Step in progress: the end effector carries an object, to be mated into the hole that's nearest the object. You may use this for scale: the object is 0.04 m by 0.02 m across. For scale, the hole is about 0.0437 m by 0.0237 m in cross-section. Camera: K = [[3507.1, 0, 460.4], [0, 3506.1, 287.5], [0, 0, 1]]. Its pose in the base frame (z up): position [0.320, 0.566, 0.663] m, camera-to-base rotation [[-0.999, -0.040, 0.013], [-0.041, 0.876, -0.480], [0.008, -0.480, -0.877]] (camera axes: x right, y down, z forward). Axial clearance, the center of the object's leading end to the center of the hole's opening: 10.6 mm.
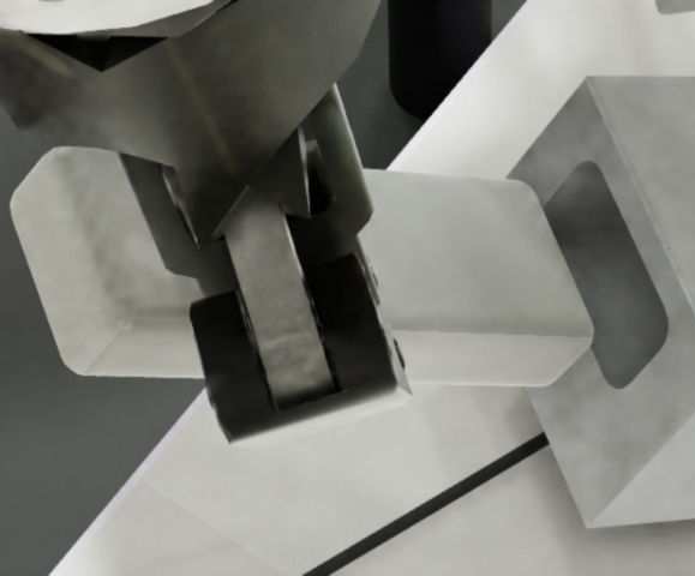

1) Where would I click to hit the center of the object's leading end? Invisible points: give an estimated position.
(544, 283)
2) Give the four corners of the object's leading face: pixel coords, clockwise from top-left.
(535, 181), (604, 338), (553, 387), (487, 231)
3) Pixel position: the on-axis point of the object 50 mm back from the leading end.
(344, 273)
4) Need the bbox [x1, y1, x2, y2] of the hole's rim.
[533, 148, 676, 400]
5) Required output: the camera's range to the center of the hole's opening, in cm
68.8 cm
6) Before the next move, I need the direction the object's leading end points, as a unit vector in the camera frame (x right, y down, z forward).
[0.76, 0.04, 0.65]
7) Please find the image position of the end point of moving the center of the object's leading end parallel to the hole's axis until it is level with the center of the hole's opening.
(587, 282)
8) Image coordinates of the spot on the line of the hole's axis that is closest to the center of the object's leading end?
(559, 275)
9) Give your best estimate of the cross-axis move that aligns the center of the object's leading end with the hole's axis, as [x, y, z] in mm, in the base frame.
[-2.8, 0.5, 4.2]
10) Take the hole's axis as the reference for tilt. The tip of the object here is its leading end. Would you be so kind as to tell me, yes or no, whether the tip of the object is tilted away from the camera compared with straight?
Yes
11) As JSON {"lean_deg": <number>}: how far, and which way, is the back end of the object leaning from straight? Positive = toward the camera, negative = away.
{"lean_deg": 5}
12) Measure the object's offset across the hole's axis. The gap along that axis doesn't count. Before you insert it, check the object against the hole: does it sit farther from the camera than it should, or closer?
Farther
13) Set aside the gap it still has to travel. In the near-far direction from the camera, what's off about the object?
It's too far from the camera.
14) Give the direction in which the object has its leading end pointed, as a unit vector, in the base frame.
[-0.75, -0.31, -0.58]
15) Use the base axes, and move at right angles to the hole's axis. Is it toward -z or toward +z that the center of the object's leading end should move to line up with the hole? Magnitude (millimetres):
+z, 4 mm
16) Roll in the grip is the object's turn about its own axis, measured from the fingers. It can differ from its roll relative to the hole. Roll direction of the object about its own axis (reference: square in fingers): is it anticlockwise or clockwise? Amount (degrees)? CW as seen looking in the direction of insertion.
Anticlockwise, 7 degrees
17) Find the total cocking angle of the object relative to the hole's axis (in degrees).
6 degrees
